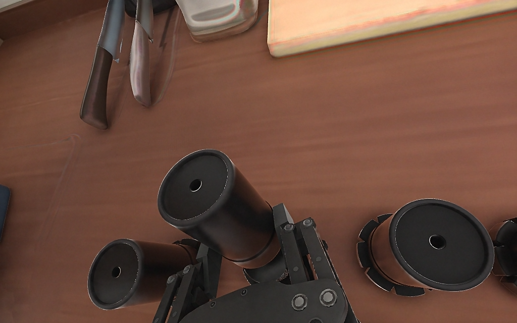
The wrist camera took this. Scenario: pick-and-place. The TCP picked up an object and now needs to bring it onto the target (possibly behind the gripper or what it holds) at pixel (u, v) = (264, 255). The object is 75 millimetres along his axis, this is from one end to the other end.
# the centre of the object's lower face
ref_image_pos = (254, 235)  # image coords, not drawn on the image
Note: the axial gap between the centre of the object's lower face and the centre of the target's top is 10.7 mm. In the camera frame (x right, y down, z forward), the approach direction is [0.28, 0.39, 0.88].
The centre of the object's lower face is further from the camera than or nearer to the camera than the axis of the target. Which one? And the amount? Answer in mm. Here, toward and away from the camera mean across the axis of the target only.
further, 7.9 mm
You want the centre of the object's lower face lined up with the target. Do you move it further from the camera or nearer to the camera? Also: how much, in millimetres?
nearer, 7.9 mm
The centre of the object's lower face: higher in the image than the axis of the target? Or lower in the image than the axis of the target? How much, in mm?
higher, 10.6 mm
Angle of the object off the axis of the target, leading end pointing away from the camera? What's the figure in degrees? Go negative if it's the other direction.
-8
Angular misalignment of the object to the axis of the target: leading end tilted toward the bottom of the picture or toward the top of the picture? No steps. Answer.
down
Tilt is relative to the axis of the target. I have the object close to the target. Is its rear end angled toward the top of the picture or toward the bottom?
Top
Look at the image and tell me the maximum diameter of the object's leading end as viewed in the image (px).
65 px
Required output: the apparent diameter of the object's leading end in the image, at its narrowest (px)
56 px
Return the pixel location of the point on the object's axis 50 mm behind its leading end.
(219, 205)
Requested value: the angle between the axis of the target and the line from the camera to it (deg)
15 degrees
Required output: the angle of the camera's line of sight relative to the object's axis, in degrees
29 degrees
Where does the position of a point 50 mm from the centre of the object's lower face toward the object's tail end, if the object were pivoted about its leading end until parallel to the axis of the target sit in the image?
(225, 223)
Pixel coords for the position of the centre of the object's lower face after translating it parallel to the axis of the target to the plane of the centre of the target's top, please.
(258, 237)
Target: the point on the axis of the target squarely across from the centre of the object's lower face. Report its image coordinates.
(260, 254)
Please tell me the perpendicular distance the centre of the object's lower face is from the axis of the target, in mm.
13.2 mm
